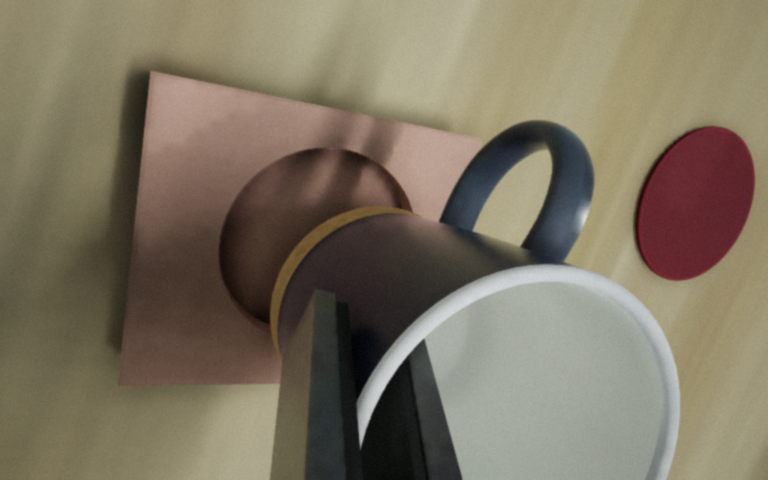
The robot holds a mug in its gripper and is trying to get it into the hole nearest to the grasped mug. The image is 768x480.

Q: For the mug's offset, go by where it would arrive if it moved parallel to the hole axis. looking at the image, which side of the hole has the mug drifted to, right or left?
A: right

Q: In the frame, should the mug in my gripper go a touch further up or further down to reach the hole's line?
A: up

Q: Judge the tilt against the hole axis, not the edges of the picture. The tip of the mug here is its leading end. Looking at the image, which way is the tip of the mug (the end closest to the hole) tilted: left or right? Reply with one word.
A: right

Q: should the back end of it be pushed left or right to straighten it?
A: right

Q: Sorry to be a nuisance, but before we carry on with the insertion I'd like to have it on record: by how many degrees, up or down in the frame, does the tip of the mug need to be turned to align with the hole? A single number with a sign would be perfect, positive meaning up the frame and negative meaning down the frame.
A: +6.4°

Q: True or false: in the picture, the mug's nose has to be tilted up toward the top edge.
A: True

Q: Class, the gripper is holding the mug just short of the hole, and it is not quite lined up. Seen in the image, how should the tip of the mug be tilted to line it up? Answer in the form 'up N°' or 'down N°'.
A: up 6.4°
